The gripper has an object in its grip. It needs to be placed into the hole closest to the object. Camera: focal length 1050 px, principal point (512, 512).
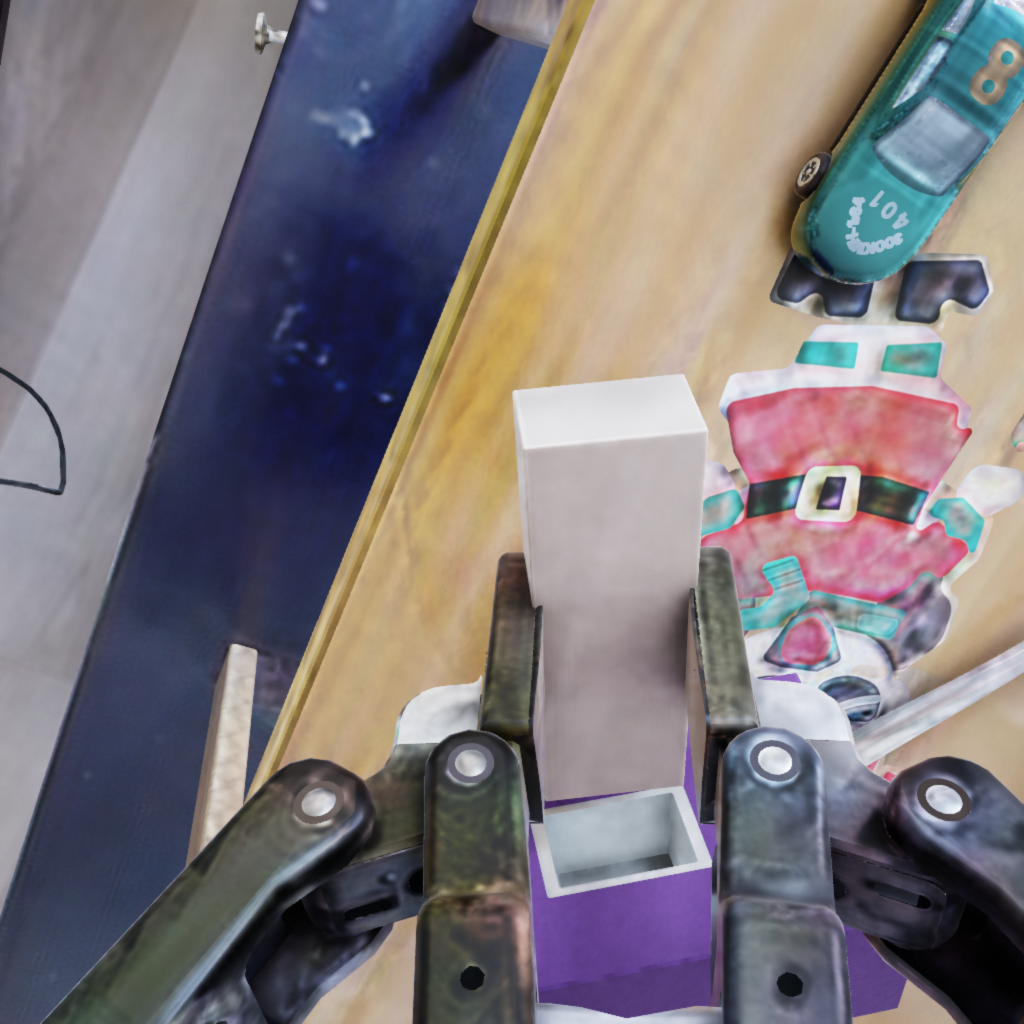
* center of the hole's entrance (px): (618, 838)
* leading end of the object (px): (607, 760)
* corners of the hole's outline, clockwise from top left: (541, 816), (672, 792), (698, 861), (559, 888)
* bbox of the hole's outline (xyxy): [541, 792, 698, 888]
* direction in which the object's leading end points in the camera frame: [0.06, 0.78, 0.62]
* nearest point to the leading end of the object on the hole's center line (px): (618, 788)
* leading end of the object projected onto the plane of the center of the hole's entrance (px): (607, 811)

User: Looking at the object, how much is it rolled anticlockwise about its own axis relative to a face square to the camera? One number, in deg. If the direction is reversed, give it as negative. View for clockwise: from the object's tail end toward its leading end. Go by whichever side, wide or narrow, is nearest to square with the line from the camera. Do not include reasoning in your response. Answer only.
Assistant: 9.3

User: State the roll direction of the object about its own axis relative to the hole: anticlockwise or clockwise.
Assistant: clockwise

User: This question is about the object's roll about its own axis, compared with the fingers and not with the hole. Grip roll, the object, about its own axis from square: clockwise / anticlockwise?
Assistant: anticlockwise

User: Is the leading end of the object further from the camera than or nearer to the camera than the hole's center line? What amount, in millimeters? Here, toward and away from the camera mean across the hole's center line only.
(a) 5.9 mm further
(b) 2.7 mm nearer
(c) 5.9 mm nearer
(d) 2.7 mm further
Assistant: a

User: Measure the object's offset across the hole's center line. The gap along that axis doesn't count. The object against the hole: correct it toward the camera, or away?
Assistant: toward the camera

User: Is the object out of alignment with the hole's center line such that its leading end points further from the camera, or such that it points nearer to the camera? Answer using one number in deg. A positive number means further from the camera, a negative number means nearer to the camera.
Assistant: 1.1

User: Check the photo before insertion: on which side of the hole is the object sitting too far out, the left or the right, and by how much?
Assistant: The left, 1.9 mm

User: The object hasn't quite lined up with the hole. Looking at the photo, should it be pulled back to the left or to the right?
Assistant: It should be pulled back to the right.
